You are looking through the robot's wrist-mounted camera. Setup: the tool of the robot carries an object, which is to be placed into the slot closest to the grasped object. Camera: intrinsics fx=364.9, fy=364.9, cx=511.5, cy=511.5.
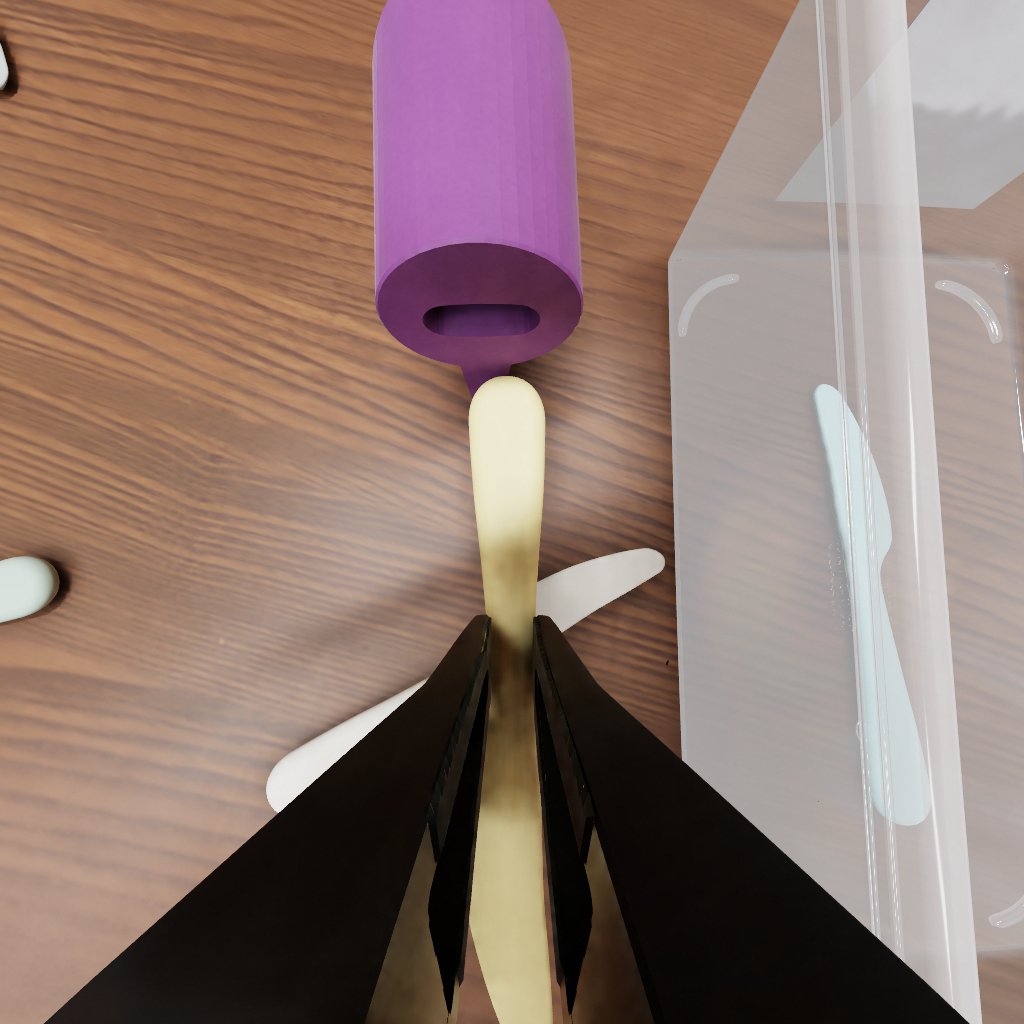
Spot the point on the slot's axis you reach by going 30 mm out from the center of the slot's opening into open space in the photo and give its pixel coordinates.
(486, 450)
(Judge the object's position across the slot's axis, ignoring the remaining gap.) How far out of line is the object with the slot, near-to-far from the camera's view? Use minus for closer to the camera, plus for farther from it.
+24.9 mm
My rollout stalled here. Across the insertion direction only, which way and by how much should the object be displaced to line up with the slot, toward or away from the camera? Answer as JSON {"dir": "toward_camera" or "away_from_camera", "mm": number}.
{"dir": "toward_camera", "mm": 24.9}
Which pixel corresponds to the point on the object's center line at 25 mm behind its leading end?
(508, 459)
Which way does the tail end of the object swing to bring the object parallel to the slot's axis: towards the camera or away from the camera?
Away
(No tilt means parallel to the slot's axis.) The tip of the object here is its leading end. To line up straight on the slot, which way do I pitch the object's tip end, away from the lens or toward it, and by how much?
Toward the lens, 2.9°
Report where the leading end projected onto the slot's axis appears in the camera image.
(482, 330)
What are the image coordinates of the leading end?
(505, 377)
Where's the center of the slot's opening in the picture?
(481, 321)
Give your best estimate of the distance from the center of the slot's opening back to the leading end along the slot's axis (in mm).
2.2
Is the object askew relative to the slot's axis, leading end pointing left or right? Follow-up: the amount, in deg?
0.6 degrees right
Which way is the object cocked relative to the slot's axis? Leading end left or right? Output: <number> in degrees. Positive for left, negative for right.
-0.6
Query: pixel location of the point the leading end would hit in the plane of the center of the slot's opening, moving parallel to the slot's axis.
(505, 370)
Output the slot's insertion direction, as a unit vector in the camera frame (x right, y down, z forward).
[-0.04, -1.00, 0.07]
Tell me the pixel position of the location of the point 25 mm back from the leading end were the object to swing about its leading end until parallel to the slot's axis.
(508, 460)
